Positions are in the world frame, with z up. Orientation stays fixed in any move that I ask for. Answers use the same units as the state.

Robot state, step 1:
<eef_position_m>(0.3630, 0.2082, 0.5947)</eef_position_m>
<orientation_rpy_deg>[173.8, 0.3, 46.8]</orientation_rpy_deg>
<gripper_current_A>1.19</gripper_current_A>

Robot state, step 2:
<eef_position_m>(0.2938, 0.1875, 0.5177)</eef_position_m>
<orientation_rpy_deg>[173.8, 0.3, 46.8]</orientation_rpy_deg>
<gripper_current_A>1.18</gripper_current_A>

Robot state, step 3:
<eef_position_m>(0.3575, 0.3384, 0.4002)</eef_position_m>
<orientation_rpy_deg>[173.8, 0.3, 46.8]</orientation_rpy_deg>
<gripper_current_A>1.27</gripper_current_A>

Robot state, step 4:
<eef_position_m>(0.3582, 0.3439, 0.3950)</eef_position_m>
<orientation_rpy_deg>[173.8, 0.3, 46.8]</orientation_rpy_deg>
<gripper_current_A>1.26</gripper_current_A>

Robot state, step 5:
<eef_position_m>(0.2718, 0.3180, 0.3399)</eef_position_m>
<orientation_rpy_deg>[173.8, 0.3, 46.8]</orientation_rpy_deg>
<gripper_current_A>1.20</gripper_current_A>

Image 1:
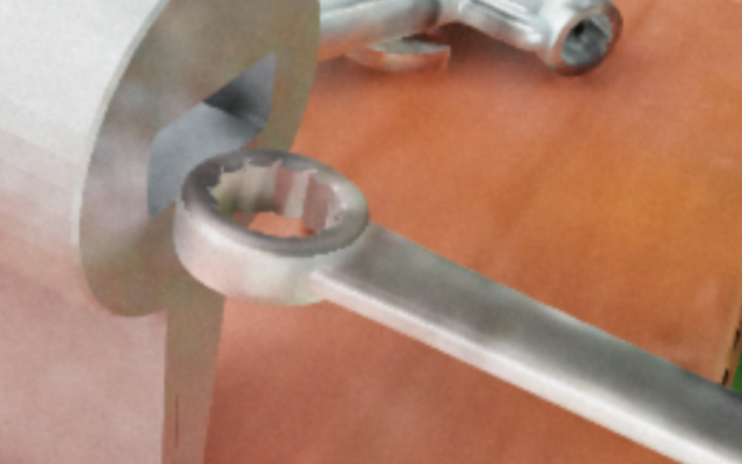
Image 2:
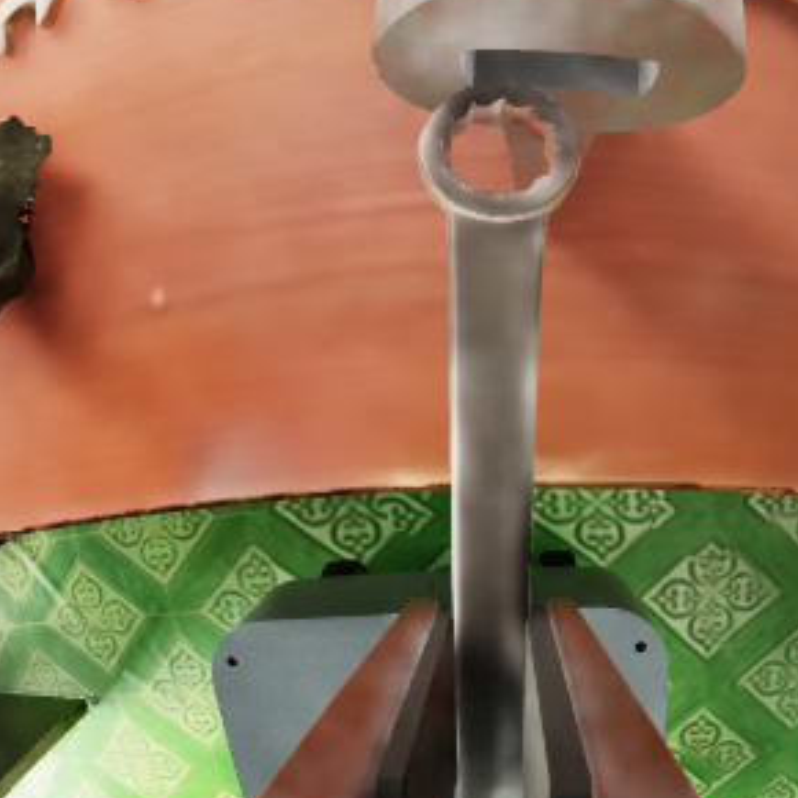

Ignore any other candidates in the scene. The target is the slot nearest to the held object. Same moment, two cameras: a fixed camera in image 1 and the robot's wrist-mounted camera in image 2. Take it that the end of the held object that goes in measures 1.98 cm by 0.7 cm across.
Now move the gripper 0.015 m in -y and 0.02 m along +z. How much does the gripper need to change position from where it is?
(0.0000, -0.0150, 0.0200)
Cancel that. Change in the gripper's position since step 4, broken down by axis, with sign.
(-0.0864, -0.0259, -0.0551)
